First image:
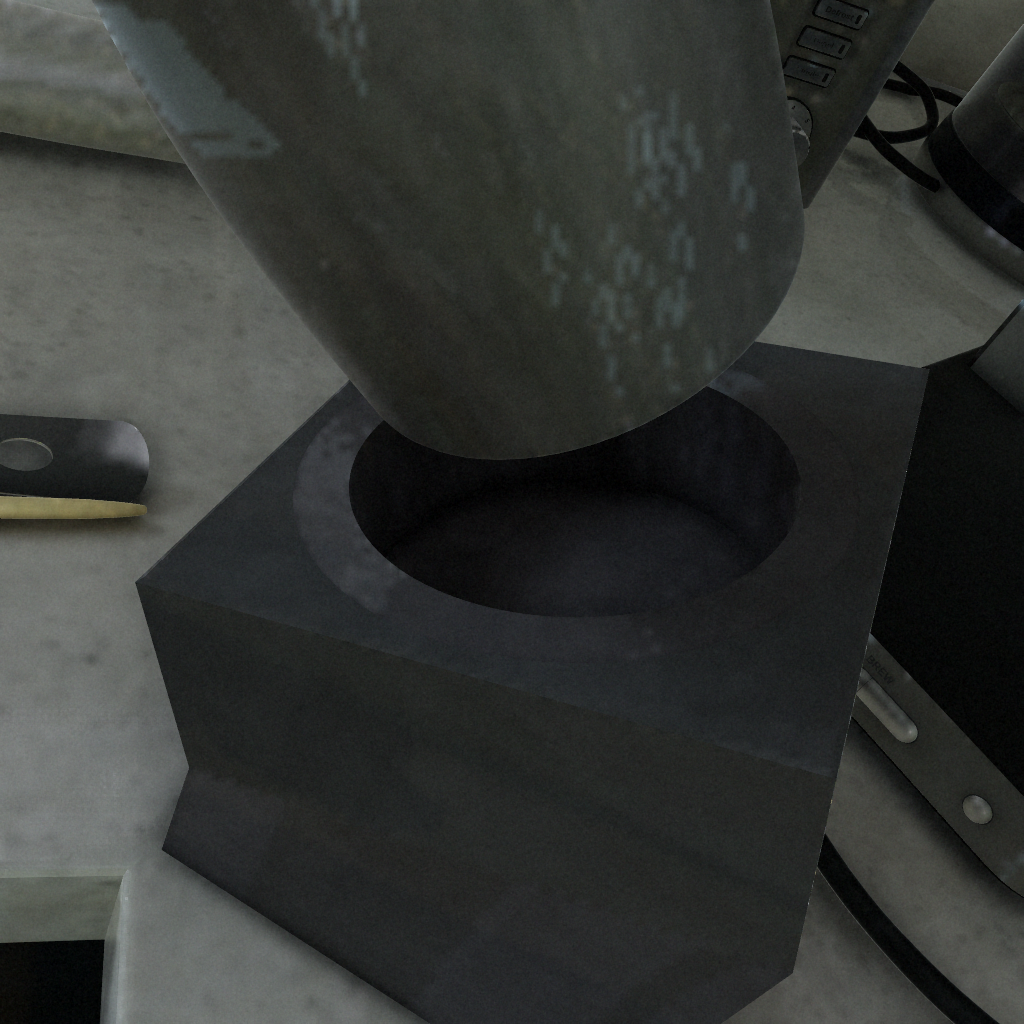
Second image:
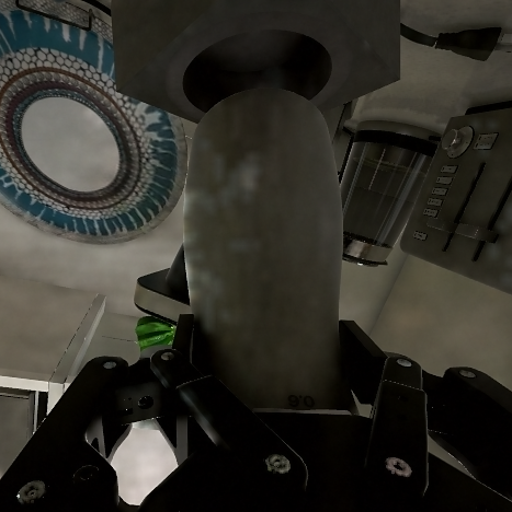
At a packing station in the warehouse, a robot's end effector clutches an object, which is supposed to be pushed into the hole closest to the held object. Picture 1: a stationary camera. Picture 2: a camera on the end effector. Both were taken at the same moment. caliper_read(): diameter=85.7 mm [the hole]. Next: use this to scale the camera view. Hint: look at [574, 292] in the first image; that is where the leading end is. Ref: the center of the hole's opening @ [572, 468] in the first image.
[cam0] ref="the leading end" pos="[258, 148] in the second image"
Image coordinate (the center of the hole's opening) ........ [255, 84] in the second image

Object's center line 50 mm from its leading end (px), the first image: [455, 30]
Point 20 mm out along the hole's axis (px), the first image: [573, 377]
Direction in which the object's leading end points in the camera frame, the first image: [0.38, 0.61, 0.70]
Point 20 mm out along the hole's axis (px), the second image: [256, 119]
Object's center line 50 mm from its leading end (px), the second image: [260, 219]
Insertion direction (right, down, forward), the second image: [-0.04, -1.00, -0.08]
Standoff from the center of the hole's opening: 36 mm
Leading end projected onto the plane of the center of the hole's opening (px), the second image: [256, 84]
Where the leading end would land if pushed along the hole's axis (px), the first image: [572, 466]
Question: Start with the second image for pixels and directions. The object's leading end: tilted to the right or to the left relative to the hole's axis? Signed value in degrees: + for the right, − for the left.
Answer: 0
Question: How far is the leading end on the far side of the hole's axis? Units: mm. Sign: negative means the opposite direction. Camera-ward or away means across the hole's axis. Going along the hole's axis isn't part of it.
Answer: 0
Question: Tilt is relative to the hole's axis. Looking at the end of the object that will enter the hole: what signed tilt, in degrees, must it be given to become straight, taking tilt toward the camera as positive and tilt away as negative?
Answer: 24°
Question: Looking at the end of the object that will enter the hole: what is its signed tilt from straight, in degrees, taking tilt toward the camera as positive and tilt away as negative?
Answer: -24°
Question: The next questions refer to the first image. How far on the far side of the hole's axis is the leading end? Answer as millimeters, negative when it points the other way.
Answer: 1
